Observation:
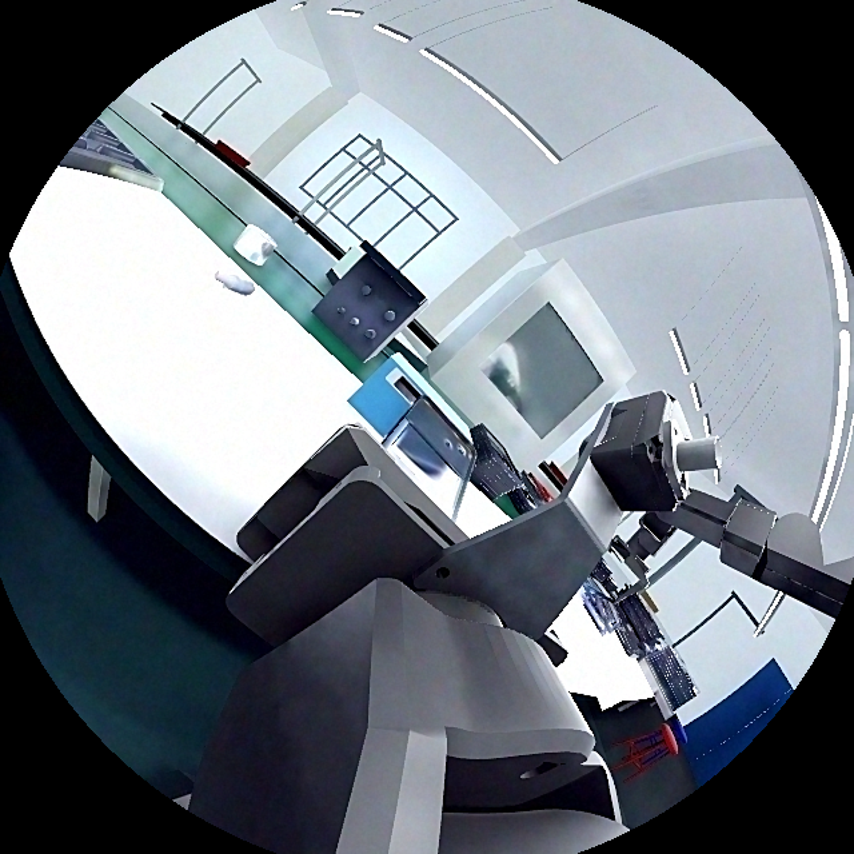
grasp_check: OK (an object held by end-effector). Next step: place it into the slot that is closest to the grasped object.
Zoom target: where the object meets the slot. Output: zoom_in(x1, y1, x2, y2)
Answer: zoom_in(360, 310, 550, 500)
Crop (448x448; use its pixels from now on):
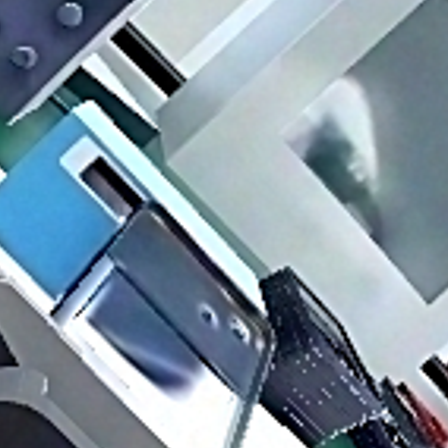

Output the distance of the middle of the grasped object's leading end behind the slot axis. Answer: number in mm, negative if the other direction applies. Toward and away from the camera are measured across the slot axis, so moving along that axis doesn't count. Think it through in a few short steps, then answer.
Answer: Leading end at (210, 268), slot at (158, 238)
Gap along the axis ≈ 11.0 mm
Pushed straight in, it lands at (210, 260)
Its miss has a component of 21.7 px away from the viewer
Scale that way ≈ 2.34 px/mm
Offset = 21.7 / 2.34 = 9.3 mm
So: 9.3

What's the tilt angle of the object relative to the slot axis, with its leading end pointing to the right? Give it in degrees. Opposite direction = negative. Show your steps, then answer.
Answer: Leading end at (210, 268)
50 mm back along its center line: (177, 333)
If it were straight, that would be at (215, 312)
The difference has a component of 37.6 px to the left
At about 2.98 px/mm, that's 37.6 / 2.98 = 12.6 mm
Its rear end leans asin(12.6 / 50) = 15° that way, so its leading end points to the right
So: 15

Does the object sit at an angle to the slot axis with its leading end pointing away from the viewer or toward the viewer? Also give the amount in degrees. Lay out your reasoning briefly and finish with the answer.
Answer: Leading end at (210, 268)
50 mm back along its center line: (177, 333)
If it were straight, that would be at (215, 312)
The difference has a component of 23.8 px away from the viewer
At about 2.76 px/mm, that's 23.8 / 2.76 = 8.6 mm
Its rear end leans asin(8.6 / 50) = 10° that way, so its leading end points toward the viewer
So: 10 deg toward
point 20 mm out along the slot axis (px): (156, 251)
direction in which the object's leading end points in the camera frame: [0.29, -0.45, 0.85]
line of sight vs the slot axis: 15 deg
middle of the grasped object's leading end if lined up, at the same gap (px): (157, 245)
